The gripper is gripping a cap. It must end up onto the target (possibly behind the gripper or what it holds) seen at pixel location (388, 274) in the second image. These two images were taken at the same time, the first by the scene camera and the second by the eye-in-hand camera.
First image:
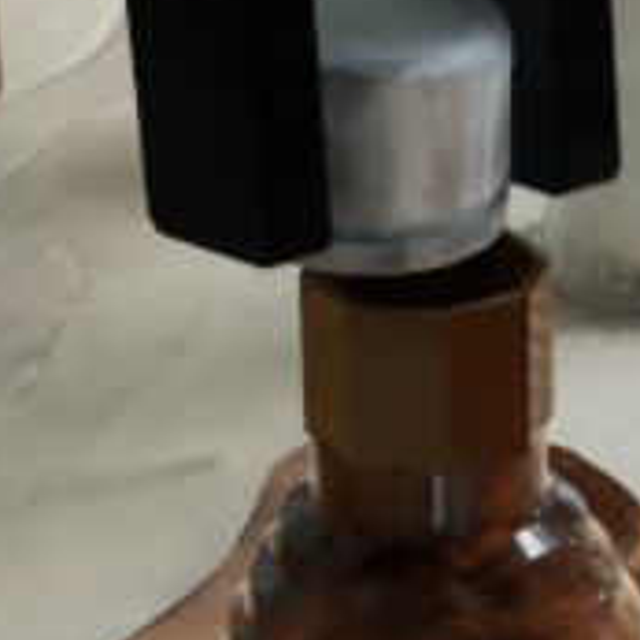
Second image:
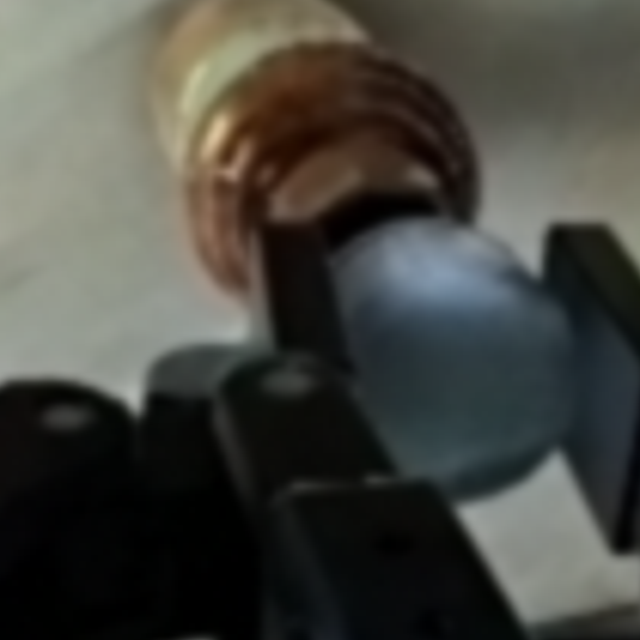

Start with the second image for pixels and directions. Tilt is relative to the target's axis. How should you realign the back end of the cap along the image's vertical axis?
Tilt it down

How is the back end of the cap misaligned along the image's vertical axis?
Tilted up

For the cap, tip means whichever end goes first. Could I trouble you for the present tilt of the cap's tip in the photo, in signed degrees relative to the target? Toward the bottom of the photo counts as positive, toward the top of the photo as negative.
+6°

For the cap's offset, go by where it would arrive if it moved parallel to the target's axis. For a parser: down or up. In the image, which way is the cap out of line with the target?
down

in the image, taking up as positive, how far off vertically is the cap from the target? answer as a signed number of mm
-6.9 mm

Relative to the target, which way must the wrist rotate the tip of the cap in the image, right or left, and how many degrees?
Left, 2 degrees

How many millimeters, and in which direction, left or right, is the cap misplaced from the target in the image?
3.2 mm, right

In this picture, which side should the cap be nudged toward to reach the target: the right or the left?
It should be nudged toward the left.
